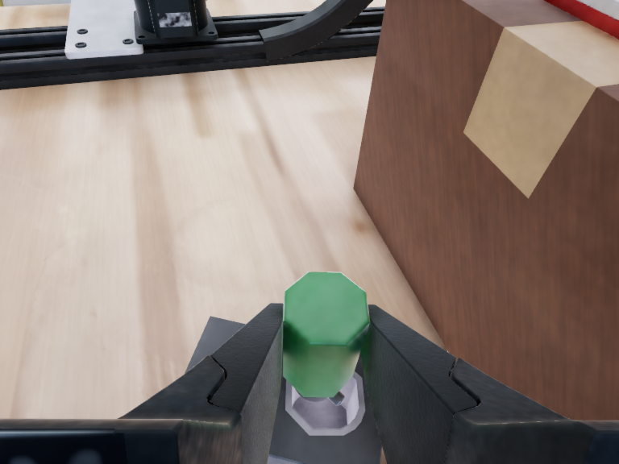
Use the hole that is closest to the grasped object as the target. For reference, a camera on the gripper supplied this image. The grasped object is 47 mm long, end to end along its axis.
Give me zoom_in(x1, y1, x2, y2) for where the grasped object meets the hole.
zoom_in(230, 260, 430, 460)
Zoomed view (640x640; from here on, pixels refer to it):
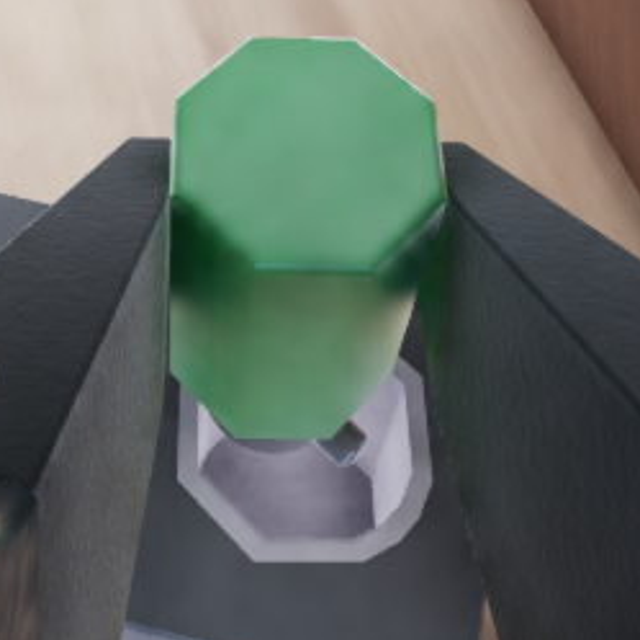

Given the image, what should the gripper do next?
Shift the grasped object 3.9 mm to the right and 2.8 mm nearer to the camera. Then slide it straight in.
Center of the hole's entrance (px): (303, 426)
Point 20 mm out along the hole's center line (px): (321, 339)
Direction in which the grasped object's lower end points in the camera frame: [-0.05, 0.66, 0.75]

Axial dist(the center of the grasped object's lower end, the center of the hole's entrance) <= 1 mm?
Yes
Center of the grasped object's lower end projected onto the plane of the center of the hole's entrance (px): (270, 391)
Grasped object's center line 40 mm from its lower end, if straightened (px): (302, 180)
